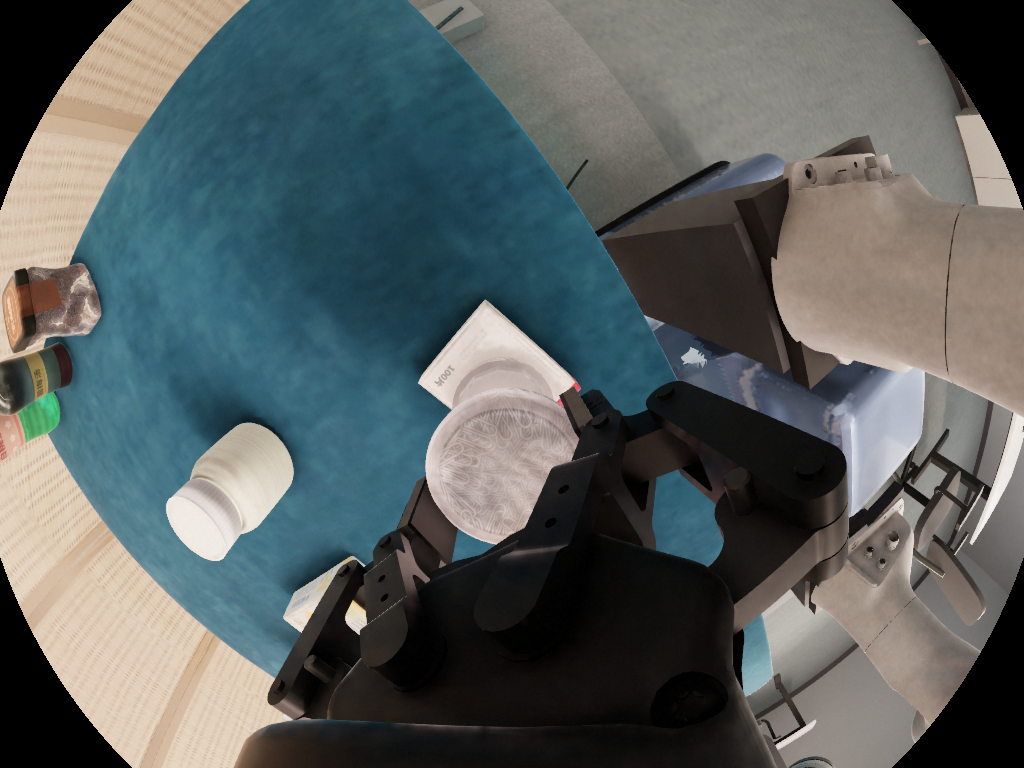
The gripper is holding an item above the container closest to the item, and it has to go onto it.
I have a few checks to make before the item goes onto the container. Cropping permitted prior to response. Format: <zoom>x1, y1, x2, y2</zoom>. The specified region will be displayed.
<zoom>380, 300, 710, 630</zoom>
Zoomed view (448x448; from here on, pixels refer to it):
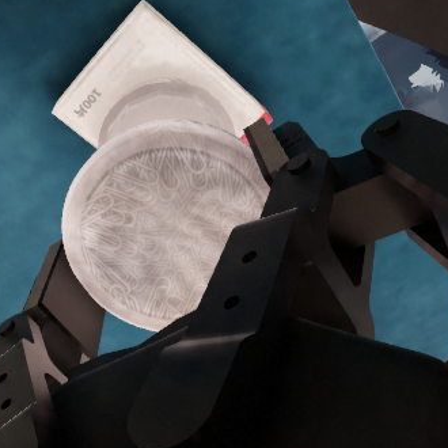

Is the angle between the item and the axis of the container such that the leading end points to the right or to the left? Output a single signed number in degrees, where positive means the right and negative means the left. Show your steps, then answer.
Leading end at (176, 226)
10 mm back along its center line: (174, 240)
If it were straight, that would be at (178, 245)
The difference has a component of 4.0 px to the left
At about 3.75 px/mm, that's 4.0 / 3.75 = 1.1 mm
Its back end leans asin(1.1 / 10) = 6° that way, so its leading end points to the right
Final answer: 6

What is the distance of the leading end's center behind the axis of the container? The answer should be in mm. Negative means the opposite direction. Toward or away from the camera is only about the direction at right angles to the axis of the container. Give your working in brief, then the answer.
Leading end at (176, 226), container at (168, 156)
Gap along the axis ≈ 75.9 mm
Pushed straight on, it lands at (164, 132)
Its miss has a component of 24.2 px toward the viewer
Scale that way ≈ 2.17 px/mm
Offset = 24.2 / 2.17 = 11.2 mm
Final answer: -11.2

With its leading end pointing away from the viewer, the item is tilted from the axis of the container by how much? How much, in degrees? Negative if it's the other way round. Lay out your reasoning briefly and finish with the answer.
Leading end at (176, 226)
10 mm back along its center line: (174, 240)
If it were straight, that would be at (178, 245)
The difference has a component of 4.9 px toward the viewer
At about 3.11 px/mm, that's 4.9 / 3.11 = 1.6 mm
Its back end leans asin(1.6 / 10) = 9° that way, so its leading end points away from the viewer
Final answer: 9

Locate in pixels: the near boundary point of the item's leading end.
(165, 119)

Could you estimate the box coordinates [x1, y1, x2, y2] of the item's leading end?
[70, 118, 285, 317]
